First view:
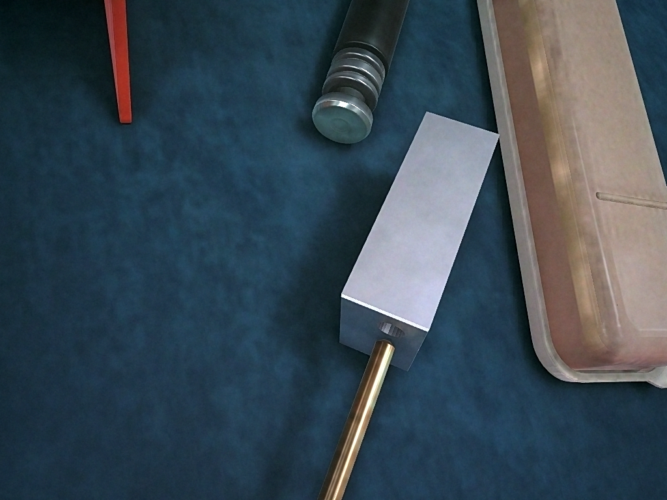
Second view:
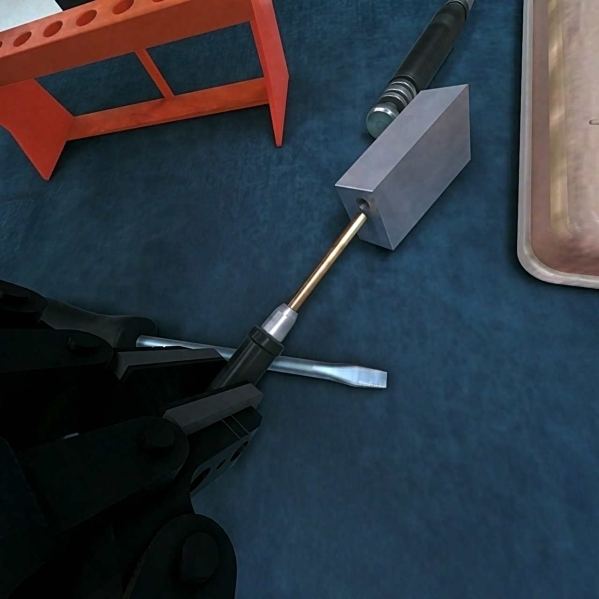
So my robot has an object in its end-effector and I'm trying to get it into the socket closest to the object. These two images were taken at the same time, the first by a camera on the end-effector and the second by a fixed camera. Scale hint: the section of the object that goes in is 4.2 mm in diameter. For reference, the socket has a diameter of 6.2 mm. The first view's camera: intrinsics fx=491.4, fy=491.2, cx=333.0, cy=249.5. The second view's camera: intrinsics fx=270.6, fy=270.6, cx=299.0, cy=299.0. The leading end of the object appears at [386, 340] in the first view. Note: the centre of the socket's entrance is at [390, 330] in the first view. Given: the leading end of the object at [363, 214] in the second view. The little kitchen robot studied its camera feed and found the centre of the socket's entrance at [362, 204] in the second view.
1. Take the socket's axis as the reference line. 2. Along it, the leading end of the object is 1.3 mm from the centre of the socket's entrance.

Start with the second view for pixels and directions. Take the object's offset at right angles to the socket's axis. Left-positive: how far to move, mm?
3 mm
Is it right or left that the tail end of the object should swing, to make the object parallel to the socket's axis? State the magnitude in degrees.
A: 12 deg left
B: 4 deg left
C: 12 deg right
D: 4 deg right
B
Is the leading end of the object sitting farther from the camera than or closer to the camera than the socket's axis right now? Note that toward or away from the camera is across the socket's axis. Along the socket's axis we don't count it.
Farther
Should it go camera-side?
Yes.
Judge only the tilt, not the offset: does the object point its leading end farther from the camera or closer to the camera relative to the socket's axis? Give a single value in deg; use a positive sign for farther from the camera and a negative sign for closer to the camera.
-1
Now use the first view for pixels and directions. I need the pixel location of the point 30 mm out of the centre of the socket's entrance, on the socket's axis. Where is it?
[332, 476]
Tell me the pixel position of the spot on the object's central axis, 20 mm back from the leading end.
[352, 434]
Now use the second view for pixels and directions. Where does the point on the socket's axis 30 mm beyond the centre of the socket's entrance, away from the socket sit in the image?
[309, 264]
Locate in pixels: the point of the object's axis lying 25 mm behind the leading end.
[323, 266]
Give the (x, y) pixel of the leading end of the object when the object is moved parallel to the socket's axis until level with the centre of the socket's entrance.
[365, 211]
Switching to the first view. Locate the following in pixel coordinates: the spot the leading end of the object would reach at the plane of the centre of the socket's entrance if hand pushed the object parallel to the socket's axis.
[388, 335]
